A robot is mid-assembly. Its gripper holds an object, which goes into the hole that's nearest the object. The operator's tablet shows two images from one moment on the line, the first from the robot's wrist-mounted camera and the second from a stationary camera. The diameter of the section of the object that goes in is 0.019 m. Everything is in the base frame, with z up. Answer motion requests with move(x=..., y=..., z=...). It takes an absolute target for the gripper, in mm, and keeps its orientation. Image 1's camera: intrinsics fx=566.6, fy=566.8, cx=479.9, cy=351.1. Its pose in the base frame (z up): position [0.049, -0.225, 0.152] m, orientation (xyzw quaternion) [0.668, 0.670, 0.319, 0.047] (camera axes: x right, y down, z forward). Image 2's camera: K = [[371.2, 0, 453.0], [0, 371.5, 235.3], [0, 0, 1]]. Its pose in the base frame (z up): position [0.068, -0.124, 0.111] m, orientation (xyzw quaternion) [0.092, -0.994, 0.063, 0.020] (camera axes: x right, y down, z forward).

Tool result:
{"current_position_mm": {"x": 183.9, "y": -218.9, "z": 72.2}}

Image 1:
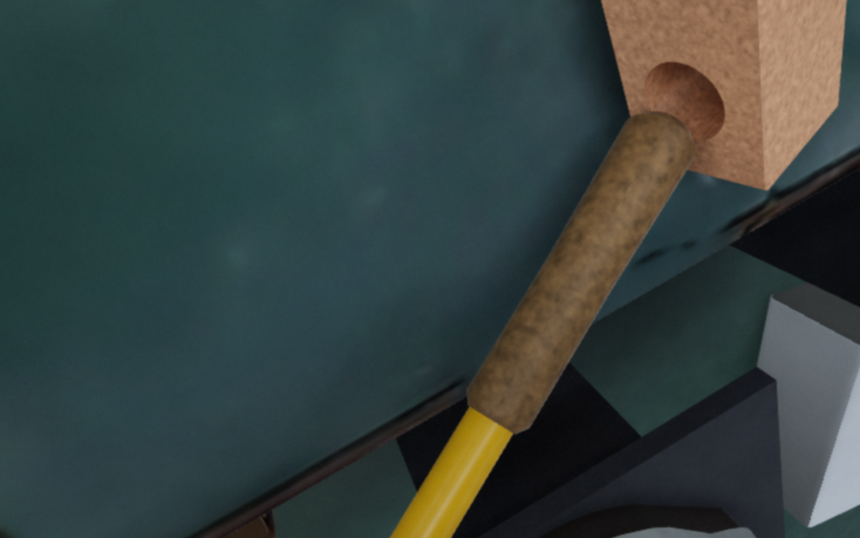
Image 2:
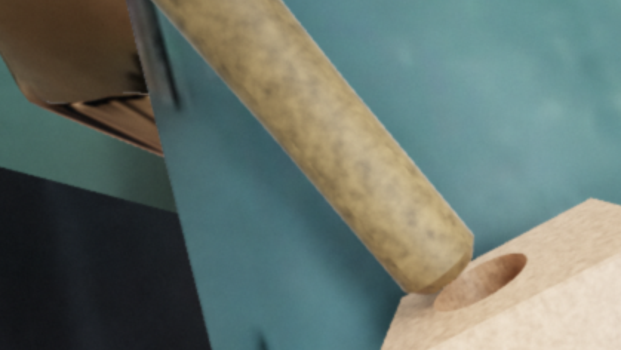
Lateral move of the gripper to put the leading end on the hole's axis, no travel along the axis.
move(x=179.7, y=-221.2, z=76.4)

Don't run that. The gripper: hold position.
move(x=183.9, y=-218.9, z=72.2)
